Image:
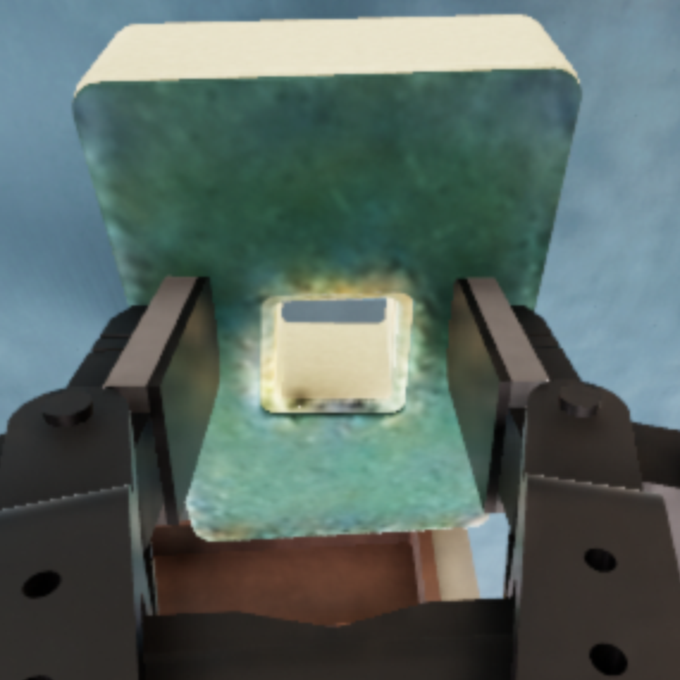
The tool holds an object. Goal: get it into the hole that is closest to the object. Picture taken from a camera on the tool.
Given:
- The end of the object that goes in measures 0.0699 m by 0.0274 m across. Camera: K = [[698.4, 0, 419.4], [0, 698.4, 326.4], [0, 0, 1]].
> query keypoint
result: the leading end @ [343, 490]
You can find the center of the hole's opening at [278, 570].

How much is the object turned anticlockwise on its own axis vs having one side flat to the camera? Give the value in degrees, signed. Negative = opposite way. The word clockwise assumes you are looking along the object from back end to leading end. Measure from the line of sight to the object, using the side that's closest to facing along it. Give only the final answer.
-1

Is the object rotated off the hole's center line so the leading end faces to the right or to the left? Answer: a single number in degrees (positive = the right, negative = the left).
1

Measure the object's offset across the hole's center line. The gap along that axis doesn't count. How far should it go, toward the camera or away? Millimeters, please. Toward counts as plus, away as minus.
+10.1 mm

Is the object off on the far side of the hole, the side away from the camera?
Yes
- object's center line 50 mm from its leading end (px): [339, 339]
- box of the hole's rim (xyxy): [114, 514, 428, 638]
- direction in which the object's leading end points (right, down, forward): [-0.05, 0.78, 0.63]
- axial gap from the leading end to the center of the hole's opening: 17.1 mm
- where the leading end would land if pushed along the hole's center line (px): [343, 530]
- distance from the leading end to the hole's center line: 19.7 mm
